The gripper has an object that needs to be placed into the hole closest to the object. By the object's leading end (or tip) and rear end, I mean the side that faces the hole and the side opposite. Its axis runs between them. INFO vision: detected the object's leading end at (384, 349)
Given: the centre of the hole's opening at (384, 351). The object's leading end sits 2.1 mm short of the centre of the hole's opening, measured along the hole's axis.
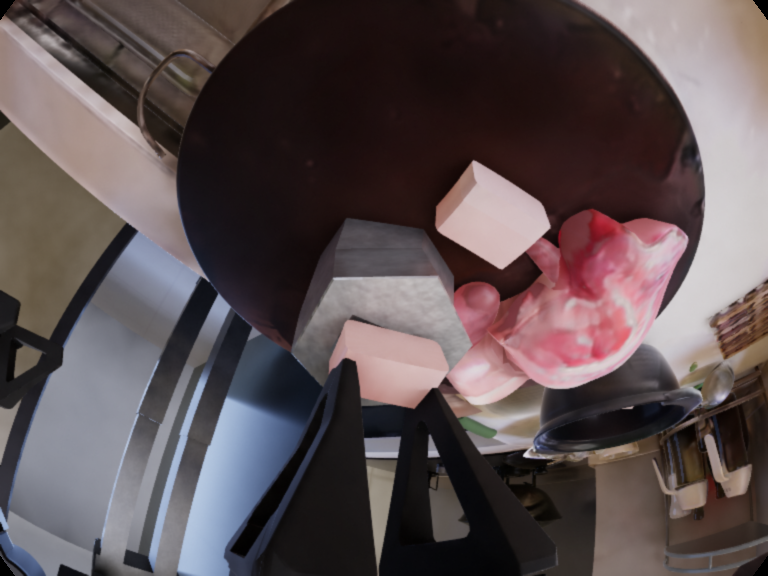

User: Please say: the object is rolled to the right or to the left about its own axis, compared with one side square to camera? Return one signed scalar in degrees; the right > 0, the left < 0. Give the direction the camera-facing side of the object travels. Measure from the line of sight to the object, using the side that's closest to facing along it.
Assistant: 30.4
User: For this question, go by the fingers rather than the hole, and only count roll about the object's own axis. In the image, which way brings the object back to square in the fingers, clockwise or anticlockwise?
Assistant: clockwise
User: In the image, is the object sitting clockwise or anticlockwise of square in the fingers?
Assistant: anticlockwise
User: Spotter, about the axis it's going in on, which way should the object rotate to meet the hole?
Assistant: Clockwise
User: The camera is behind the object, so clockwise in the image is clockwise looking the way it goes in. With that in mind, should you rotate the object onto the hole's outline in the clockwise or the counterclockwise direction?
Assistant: Rotate it in the clockwise direction.
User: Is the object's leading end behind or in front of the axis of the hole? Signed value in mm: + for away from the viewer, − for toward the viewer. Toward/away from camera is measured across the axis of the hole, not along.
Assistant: -2.5
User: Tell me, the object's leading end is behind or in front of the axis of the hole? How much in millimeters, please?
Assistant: 2.5 mm in front
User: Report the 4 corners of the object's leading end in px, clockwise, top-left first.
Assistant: (347, 315), (437, 341), (415, 377), (330, 357)
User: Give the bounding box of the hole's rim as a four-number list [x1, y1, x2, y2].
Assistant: [328, 311, 438, 383]
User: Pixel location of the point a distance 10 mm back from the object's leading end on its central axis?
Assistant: (387, 366)
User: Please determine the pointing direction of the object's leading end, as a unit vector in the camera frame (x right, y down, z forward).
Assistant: [-0.11, -0.46, 0.88]
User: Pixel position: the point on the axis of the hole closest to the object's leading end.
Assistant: (384, 354)
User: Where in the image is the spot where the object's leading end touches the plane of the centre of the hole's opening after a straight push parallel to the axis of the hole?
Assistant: (383, 346)
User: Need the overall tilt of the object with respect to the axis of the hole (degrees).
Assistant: 0.7
